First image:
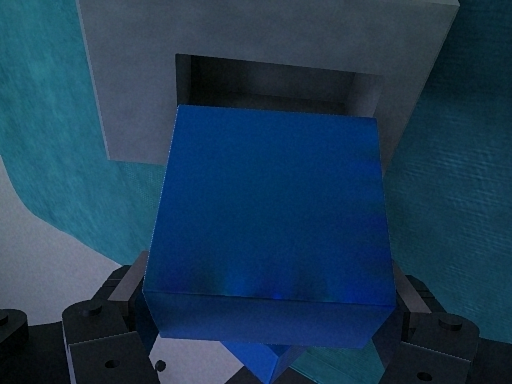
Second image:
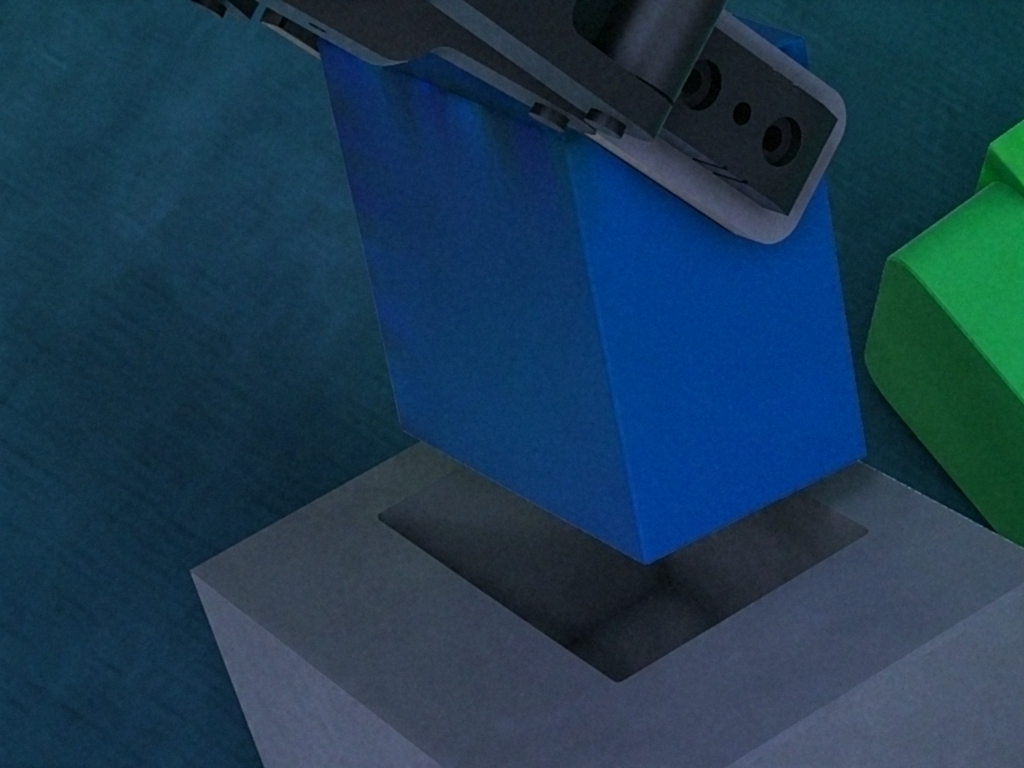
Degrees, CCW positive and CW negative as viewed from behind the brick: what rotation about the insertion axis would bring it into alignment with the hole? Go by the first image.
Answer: -2°

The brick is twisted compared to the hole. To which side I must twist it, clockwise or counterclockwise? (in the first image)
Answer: Clockwise

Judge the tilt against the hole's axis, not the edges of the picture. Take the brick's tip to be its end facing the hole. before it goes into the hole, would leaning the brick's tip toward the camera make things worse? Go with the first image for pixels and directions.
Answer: yes

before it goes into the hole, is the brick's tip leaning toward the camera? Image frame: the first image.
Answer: yes

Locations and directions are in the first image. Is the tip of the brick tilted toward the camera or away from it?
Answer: toward

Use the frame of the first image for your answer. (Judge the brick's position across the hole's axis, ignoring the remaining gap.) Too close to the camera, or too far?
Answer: Too far.

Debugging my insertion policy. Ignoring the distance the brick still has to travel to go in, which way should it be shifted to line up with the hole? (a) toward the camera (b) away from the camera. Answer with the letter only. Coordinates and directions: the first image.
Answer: a

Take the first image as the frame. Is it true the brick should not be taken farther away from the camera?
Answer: Yes
